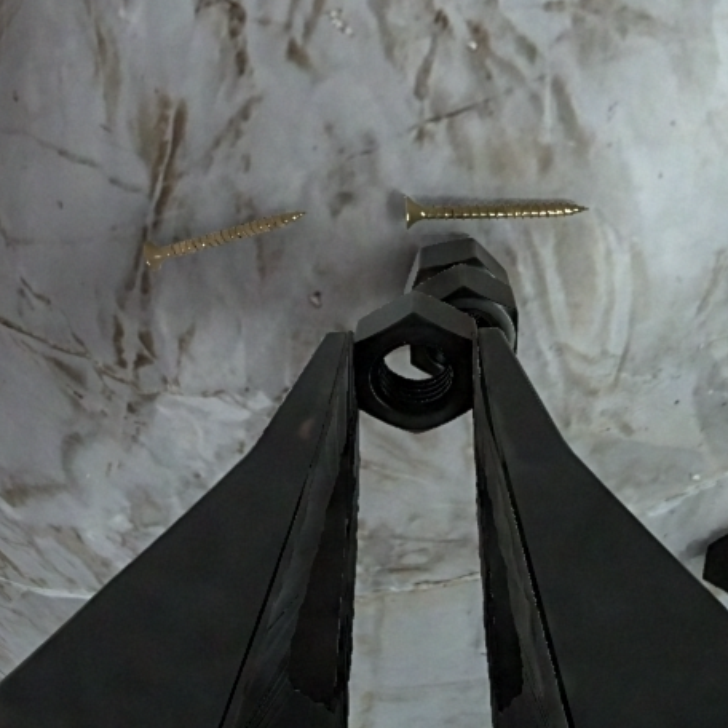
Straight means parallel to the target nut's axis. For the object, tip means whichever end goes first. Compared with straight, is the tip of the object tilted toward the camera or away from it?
The tip is tilted 7° away from the camera.
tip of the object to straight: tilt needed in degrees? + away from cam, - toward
-7°
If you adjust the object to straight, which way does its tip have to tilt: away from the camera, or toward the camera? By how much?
Toward the camera, 7 degrees
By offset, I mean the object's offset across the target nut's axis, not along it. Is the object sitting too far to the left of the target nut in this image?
Yes
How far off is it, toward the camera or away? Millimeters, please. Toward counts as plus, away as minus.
+2.7 mm
